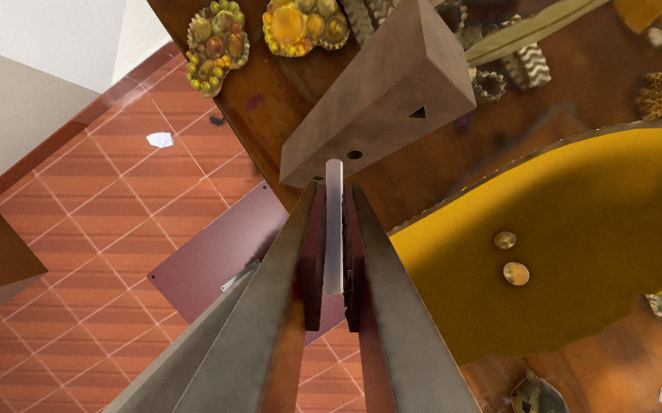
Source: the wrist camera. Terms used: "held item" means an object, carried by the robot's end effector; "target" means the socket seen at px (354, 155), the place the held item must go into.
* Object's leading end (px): (334, 162)
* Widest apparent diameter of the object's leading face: 16 px
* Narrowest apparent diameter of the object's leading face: 8 px
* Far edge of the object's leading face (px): (334, 166)
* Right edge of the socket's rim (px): (363, 154)
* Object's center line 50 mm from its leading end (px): (333, 283)
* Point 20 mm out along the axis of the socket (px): (355, 193)
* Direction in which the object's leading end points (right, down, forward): [0.01, -0.96, 0.27]
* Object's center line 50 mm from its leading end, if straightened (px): (333, 283)
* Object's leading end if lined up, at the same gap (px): (354, 170)
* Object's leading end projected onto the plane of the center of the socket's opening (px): (334, 145)
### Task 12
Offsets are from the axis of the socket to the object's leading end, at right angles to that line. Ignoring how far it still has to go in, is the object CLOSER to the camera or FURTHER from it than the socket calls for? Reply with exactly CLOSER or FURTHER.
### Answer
CLOSER
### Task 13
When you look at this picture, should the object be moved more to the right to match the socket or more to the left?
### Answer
right
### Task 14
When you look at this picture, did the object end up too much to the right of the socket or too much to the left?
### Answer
left
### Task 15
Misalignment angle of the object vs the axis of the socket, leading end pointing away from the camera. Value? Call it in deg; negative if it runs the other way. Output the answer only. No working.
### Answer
0
